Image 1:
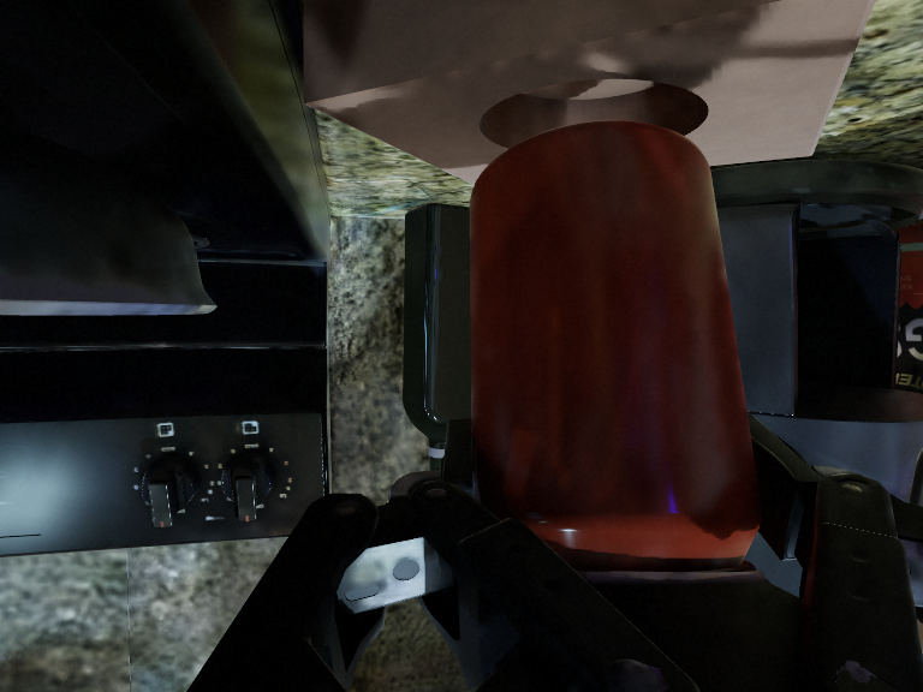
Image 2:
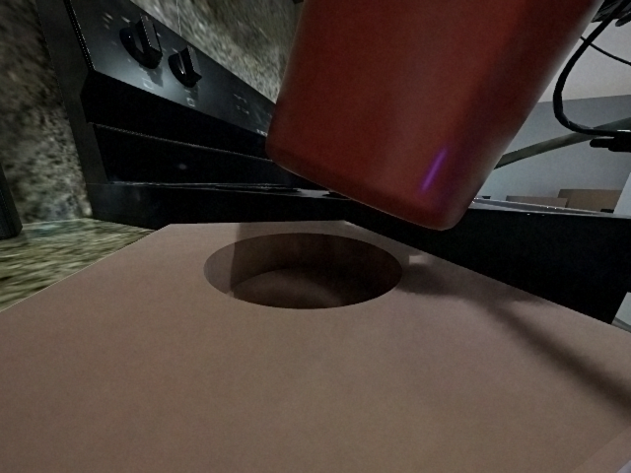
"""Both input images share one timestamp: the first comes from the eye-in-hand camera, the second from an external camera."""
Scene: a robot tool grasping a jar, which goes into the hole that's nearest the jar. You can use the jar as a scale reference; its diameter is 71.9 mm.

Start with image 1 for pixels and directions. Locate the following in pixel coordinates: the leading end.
(583,190)

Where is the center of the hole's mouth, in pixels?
(588,125)

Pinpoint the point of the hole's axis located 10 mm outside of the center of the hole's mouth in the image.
(587,155)

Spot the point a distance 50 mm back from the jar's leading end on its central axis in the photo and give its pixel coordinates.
(595,343)

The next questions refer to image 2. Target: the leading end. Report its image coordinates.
(352,193)

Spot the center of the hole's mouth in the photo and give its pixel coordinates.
(305,254)

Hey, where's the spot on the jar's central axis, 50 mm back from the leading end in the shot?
(419,43)

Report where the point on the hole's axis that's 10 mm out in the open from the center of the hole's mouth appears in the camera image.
(306,230)

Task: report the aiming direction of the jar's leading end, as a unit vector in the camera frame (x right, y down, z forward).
[-0.36, 0.88, 0.31]

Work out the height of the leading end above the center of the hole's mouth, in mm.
25.6 mm

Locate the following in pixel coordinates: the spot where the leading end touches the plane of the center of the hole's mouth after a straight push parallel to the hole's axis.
(347,254)

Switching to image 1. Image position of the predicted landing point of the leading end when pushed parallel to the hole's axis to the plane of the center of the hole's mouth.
(586,106)

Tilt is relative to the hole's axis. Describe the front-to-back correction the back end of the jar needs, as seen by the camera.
Leaning away from the camera

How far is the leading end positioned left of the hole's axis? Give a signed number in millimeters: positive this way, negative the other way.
0.8

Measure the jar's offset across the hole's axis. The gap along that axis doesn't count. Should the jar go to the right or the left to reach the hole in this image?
The right

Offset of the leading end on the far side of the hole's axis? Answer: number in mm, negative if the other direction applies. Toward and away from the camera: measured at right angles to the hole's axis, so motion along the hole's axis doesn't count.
-17.7

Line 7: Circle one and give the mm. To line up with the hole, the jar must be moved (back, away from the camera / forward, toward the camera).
Back, away from the camera, 17.7 mm

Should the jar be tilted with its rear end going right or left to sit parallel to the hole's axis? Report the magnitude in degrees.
Left, 5°

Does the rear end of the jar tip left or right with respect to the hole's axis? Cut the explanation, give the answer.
Right
